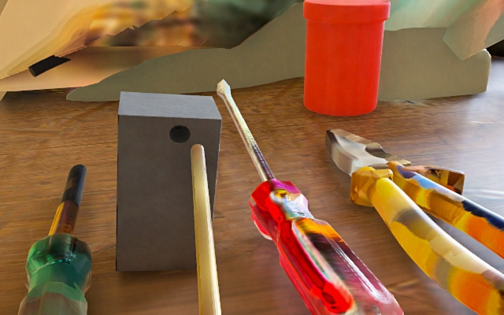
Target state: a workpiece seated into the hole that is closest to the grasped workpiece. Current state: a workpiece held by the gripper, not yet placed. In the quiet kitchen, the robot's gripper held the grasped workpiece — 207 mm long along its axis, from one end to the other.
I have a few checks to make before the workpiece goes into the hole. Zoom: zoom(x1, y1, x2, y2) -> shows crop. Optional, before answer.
zoom(150, 90, 250, 190)
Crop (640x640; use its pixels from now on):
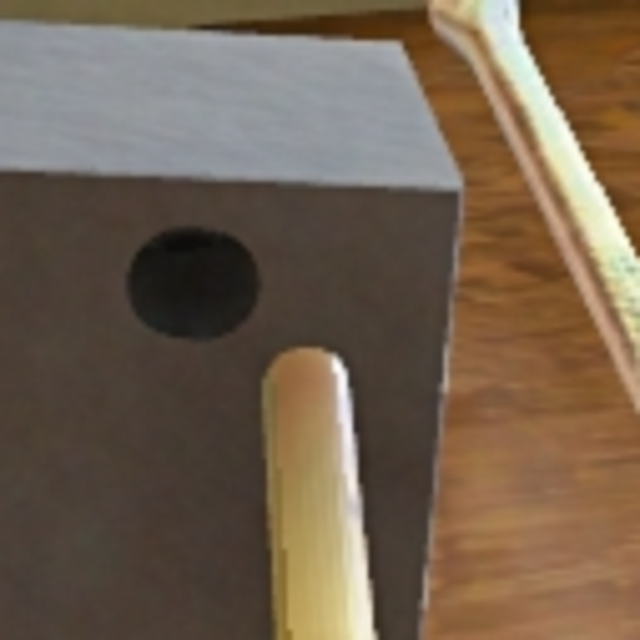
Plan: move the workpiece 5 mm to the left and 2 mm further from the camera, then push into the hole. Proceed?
Not yet. Tilt the workpiece's back end 7.3 degrees to the right and 2.8 degrees nearer to the camera, pivoting on its leading end. Then make that move, and guide it straight in.
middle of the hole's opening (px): (193, 284)
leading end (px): (306, 382)
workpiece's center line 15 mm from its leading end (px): (301, 516)
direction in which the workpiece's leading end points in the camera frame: [-0.08, -0.45, 0.89]
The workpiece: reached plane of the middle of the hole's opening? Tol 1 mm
no
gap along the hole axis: 23 mm
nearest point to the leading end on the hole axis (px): (223, 432)
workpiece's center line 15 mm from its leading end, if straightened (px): (336, 495)
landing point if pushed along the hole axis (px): (267, 239)
